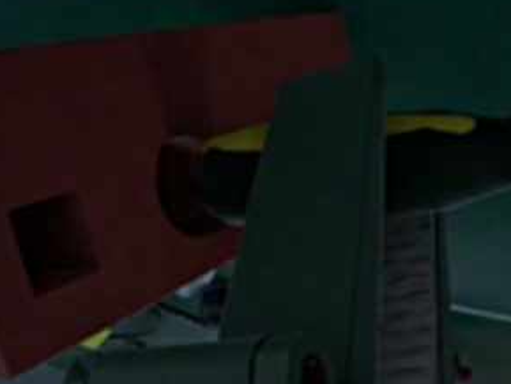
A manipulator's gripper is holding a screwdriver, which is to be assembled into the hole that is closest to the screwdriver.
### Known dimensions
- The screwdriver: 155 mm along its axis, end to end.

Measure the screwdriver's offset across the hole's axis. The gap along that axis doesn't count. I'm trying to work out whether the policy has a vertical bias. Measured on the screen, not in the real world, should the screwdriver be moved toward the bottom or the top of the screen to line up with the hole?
Bottom
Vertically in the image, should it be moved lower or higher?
Lower
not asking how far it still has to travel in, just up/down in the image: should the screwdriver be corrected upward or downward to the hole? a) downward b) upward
a
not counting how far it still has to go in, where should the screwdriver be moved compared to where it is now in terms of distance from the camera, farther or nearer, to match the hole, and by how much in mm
nearer, 2.4 mm
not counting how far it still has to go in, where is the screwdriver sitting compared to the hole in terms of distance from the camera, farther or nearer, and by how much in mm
farther, 2.4 mm
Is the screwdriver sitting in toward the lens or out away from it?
out
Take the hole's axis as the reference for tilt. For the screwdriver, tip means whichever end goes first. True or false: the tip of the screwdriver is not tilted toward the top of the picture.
False
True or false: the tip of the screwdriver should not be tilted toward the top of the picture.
True
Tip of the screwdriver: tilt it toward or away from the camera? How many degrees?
Away, 4°
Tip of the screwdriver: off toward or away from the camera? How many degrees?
Toward, 4°
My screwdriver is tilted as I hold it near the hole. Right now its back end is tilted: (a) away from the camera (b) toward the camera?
a
